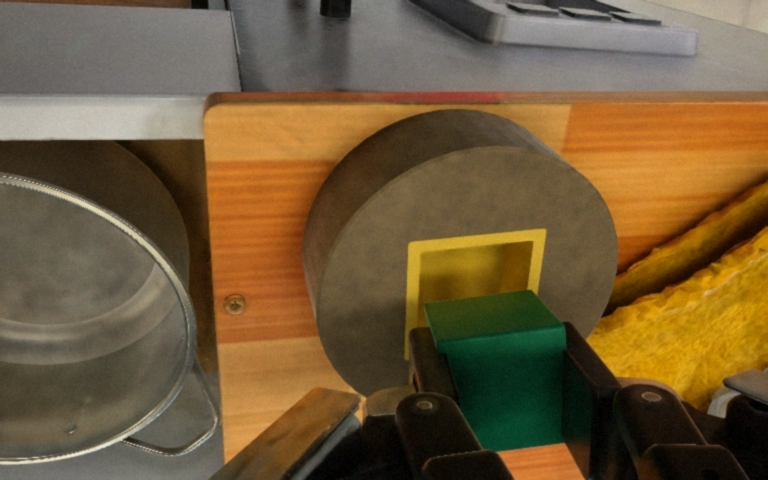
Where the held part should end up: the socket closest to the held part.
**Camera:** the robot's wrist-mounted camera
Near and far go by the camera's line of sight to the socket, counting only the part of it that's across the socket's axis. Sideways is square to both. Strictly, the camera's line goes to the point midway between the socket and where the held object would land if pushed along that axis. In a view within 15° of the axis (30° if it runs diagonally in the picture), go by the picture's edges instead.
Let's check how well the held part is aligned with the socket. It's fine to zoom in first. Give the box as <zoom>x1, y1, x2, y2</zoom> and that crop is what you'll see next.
<zoom>270, 60, 640, 430</zoom>
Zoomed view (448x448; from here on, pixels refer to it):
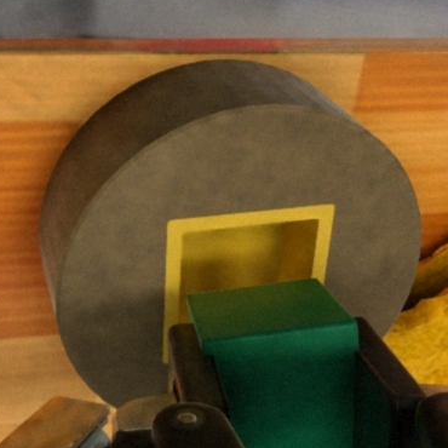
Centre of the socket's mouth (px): (246, 286)
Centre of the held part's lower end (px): (257, 347)
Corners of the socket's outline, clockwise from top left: (182, 232), (319, 218), (303, 333), (176, 350)
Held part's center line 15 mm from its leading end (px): (271, 374)
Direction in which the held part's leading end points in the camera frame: [-0.04, -0.21, 0.98]
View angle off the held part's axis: 24°
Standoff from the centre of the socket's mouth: 9.8 mm
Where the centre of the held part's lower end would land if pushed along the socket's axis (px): (242, 321)
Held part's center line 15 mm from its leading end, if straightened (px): (282, 391)
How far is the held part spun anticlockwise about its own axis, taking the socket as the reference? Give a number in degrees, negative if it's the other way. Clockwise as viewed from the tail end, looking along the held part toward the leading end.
5
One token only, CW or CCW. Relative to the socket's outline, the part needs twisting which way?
CW
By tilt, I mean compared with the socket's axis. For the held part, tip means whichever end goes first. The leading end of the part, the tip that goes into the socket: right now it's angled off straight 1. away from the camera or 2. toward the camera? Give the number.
1
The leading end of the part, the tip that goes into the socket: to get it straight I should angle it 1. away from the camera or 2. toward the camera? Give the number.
2
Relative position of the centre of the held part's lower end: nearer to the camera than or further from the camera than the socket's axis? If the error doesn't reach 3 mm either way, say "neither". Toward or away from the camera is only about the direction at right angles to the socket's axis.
Further
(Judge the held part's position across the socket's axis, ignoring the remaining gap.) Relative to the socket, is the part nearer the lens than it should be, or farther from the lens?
Farther
